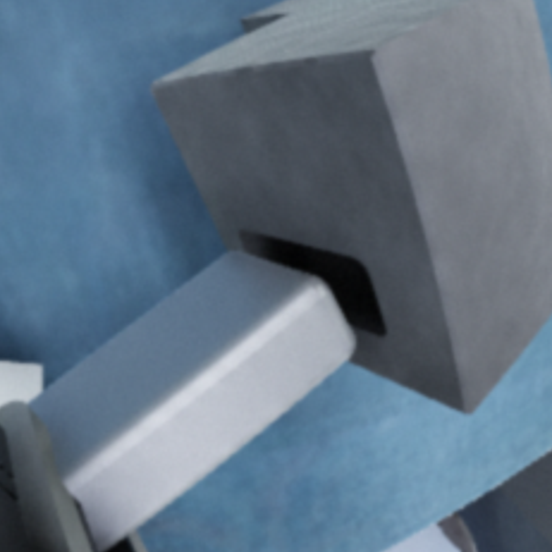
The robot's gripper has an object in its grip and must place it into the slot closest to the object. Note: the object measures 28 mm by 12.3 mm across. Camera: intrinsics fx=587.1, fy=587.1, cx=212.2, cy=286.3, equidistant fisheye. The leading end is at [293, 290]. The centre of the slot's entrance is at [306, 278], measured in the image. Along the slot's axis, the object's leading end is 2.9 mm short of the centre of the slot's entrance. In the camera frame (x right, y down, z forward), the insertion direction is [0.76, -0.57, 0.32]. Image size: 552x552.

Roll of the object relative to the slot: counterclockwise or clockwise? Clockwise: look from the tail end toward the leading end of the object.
Counterclockwise

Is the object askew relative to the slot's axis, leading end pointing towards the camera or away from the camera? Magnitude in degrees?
Towards, 8°

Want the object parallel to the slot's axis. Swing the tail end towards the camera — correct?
Yes

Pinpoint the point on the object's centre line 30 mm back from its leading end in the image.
[124, 422]

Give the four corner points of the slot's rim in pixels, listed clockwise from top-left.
[235, 227], [364, 260], [389, 340], [264, 292]

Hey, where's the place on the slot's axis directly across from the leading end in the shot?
[292, 290]

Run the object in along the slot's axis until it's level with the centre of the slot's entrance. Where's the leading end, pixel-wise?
[307, 279]

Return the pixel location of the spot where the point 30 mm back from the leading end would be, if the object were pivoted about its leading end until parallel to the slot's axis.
[125, 422]
